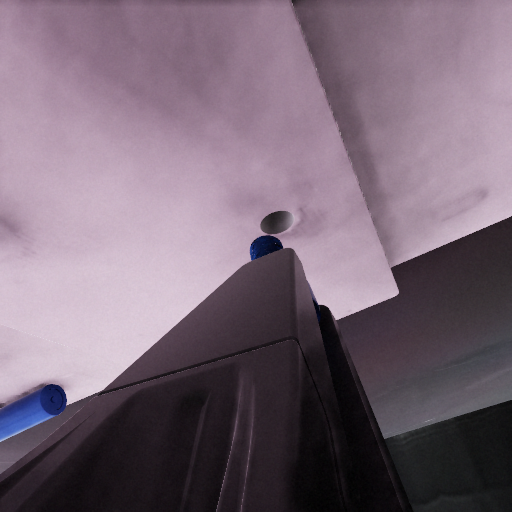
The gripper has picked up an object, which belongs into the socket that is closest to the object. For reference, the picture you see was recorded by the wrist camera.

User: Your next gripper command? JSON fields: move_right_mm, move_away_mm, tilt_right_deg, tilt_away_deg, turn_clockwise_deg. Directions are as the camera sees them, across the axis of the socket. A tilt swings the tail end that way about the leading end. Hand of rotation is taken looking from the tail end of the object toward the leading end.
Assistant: {"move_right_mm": 4.7, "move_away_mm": 3.3, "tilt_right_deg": -1, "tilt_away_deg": 26, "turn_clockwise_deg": 0}
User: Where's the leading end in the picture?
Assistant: (265, 249)
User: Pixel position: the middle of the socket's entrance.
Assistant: (277, 223)
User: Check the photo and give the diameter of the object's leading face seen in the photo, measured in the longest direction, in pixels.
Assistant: 33 px
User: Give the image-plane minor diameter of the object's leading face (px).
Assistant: 29 px
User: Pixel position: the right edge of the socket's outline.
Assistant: (293, 217)
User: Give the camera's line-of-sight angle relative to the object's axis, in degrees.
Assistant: 29°
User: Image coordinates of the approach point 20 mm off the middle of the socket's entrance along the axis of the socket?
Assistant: (299, 287)
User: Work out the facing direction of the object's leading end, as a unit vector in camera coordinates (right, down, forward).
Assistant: [-0.12, -0.48, 0.87]
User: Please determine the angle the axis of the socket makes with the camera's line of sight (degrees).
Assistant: 52°
